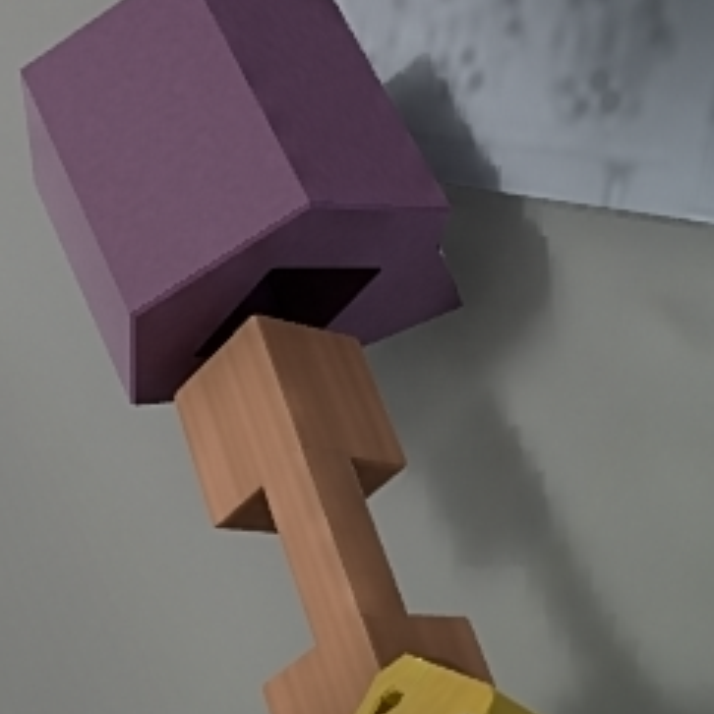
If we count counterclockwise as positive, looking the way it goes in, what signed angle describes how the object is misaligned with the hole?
-5.5°

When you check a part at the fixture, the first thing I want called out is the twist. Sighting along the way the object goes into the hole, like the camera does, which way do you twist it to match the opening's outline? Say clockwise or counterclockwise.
counterclockwise

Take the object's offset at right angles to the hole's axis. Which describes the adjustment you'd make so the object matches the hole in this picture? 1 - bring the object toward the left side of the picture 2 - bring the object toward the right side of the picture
2

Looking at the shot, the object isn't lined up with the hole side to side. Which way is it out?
Left

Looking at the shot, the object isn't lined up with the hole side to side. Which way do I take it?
Right

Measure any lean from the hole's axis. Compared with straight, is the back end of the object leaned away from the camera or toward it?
Toward the camera

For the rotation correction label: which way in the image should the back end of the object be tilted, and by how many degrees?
Right, 5.3°

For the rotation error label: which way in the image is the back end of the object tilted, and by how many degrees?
Left, 5.3°

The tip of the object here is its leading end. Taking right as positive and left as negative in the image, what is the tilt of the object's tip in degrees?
5.3°

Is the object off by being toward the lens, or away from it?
Away from the lens, 1.7 mm.

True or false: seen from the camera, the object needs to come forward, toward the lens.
True
